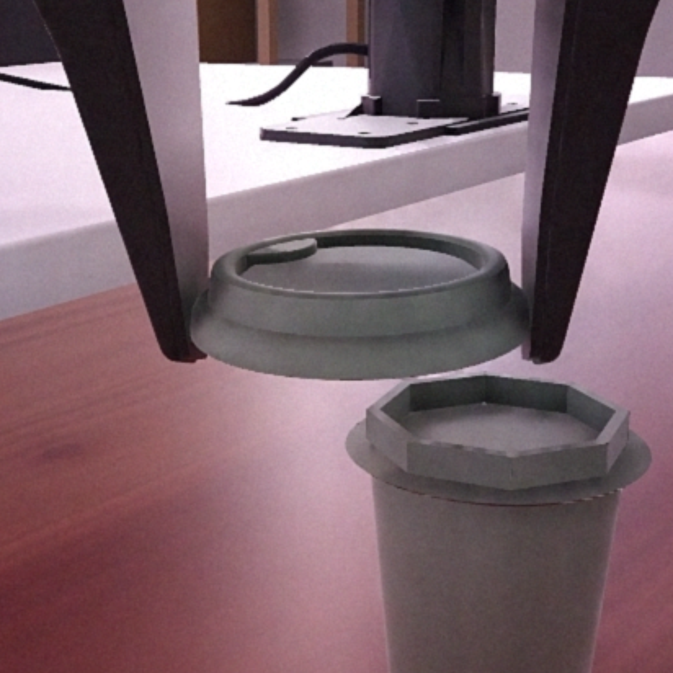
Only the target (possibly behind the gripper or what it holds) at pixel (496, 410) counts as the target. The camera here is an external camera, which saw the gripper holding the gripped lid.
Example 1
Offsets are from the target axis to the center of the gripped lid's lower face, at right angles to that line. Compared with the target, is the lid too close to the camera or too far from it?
Too close

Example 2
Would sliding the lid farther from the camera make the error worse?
No

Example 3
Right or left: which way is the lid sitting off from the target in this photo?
left
